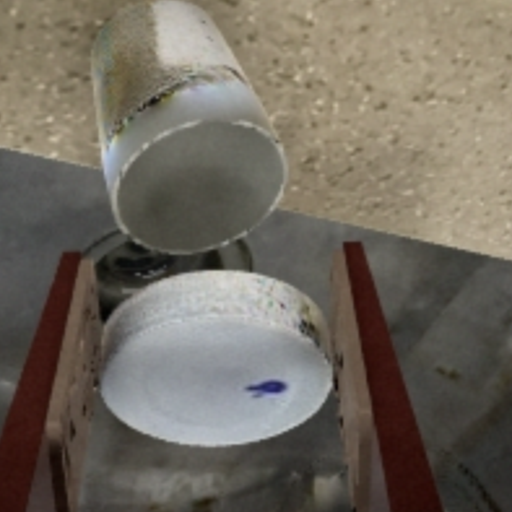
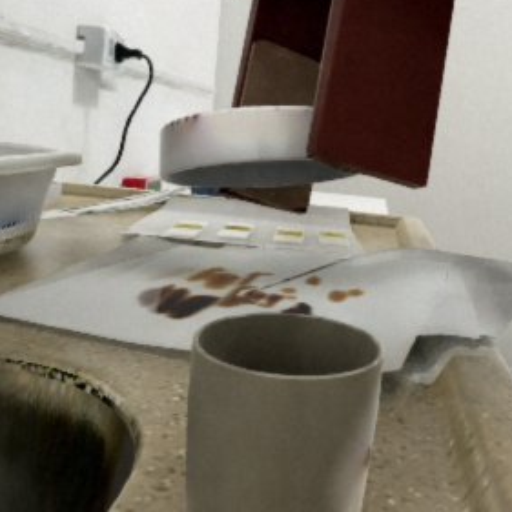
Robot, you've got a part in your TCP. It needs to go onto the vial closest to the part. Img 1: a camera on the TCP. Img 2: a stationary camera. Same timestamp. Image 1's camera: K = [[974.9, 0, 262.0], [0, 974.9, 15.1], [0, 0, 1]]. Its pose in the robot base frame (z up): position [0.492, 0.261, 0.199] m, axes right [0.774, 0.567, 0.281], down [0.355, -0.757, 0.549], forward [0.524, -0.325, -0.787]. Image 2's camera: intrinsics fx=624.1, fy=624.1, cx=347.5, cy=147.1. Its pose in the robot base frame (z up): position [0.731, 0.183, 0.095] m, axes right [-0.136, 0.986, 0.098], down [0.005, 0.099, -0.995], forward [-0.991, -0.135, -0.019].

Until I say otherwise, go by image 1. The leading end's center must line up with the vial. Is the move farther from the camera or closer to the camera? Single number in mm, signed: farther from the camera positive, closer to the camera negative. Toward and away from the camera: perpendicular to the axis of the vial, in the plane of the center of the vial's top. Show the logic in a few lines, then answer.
Image 1: leading end at [216, 339], vial at [202, 190]
Image 2: leading end at [266, 175], vial at [289, 339]
Let g be the gap along the axis, d the offset away from image 1's camera, and s the offset to the right in image 1
s ≈ -6.4 mm
In image 1 it looks 27.3 mm out along the axis: 0.72 g + 0.69 d + 0.01 s = 27.3
In image 2 it looks 32.0 mm out along the axis: 0.95 g - 0.18 d - 0.26 s = 32.0
Solving: g = 32.9 mm, d = 5.3 mm
Answer: -5.3
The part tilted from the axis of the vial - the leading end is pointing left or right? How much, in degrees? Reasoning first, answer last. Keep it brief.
Leading end at [216, 339]
10 mm back along its center line: [216, 388]
If it were straight, that would be at [230, 384]
The difference has a component of 13.7 px left
At about 5.57 px/mm, that's 13.7 / 5.57 = 2.5 mm
Its tail end leans asin(2.5 / 10) = 14° that way, so its leading end points right
Answer: right, 14°
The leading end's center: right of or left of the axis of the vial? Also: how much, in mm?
left, 6.4 mm
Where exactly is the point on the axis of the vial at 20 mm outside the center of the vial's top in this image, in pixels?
[226, 260]
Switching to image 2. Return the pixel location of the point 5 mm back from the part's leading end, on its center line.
[265, 151]
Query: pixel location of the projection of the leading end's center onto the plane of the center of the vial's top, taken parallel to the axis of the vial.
[251, 333]
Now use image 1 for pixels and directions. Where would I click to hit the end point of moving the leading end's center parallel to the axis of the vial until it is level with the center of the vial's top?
[179, 216]
